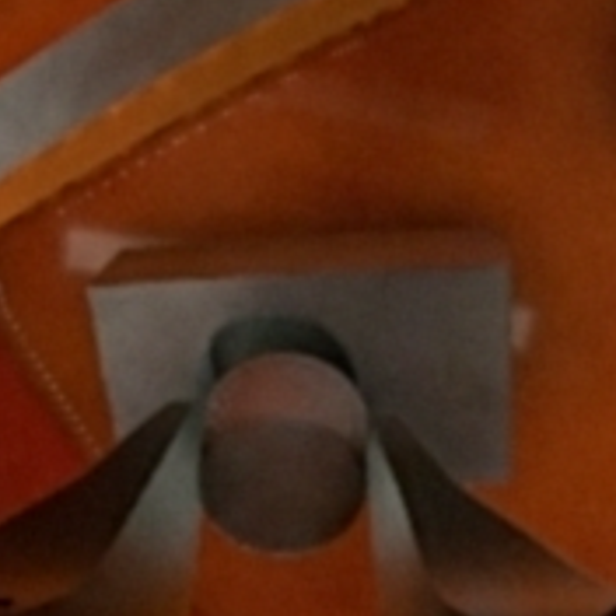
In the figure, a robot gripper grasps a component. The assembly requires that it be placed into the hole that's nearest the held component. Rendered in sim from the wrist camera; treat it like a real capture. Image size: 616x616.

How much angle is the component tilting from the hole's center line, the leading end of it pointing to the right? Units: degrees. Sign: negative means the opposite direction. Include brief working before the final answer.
Leading end at (285, 426)
20 mm back along its center line: (281, 489)
If it were straight, that would be at (267, 487)
The difference has a component of 13.3 px to the right
At about 6.4 px/mm, that's 13.3 / 6.4 = 2.1 mm
Its tail end leans asin(2.1 / 20) = 6° that way, so its leading end points to the left
=> -6
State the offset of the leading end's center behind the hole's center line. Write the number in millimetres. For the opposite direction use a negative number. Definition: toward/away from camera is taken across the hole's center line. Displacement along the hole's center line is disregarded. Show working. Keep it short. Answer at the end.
Leading end at (285, 426), hole at (275, 387)
Gap along the axis ≈ 5.1 mm
Pushed straight in, it lands at (289, 412)
Its miss has a component of 20.2 px away from the viewer
Scale that way ≈ 4.95 px/mm
Offset = 20.2 / 4.95 = 4.1 mm
=> 4.1
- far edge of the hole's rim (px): (254, 454)
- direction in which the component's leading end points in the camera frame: [0.01, -0.49, 0.87]
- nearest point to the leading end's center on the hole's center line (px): (271, 399)
